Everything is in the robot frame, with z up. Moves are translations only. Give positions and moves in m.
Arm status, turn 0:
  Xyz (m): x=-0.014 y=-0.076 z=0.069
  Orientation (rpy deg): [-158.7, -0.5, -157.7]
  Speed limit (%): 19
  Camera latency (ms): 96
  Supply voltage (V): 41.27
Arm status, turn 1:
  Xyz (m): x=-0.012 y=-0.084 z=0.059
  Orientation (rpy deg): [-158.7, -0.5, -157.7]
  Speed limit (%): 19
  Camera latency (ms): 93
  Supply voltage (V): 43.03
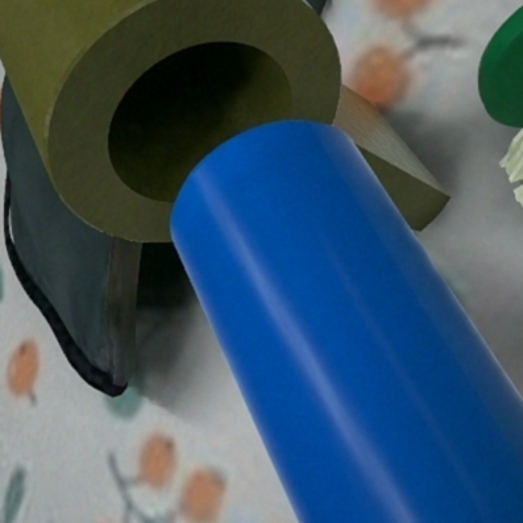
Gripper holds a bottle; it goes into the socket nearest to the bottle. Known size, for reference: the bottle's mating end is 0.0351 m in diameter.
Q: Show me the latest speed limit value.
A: 19%
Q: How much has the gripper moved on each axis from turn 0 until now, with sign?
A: x=0.002 y=-0.008 z=-0.010
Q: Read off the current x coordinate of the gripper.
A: -0.012 m
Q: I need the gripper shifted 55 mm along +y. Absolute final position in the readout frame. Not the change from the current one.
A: x=-0.012 y=-0.029 z=0.059
